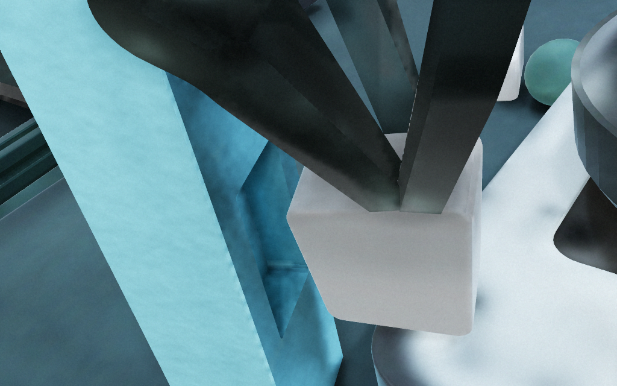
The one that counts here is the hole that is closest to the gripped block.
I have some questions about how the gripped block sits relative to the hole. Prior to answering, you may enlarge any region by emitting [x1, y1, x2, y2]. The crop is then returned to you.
[220, 10, 590, 380]
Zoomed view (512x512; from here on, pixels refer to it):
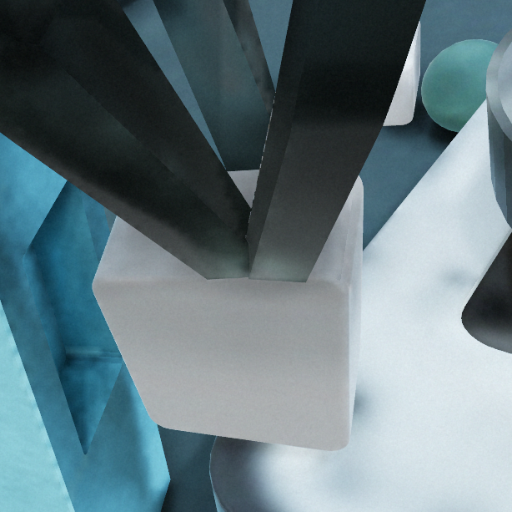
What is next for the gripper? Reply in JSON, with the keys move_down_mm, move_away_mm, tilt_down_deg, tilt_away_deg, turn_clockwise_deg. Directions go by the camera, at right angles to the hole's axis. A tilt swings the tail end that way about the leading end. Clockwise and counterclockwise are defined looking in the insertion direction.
{"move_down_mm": 2.2, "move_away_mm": 1.3, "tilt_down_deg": 0, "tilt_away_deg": 2, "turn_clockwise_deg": 10}
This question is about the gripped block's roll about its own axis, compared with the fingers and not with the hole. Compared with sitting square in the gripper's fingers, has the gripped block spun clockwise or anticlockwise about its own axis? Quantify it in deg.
9° anticlockwise
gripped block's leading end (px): (138, 307)
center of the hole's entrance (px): (79, 317)
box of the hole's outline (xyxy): [21, 168, 123, 457]
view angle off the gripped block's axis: 69°
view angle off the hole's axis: 68°
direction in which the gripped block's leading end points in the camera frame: [-0.93, -0.02, 0.37]
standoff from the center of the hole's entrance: 11.0 mm
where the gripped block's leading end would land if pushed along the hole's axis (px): (77, 304)
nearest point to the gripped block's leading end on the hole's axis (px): (140, 320)
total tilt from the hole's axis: 2°
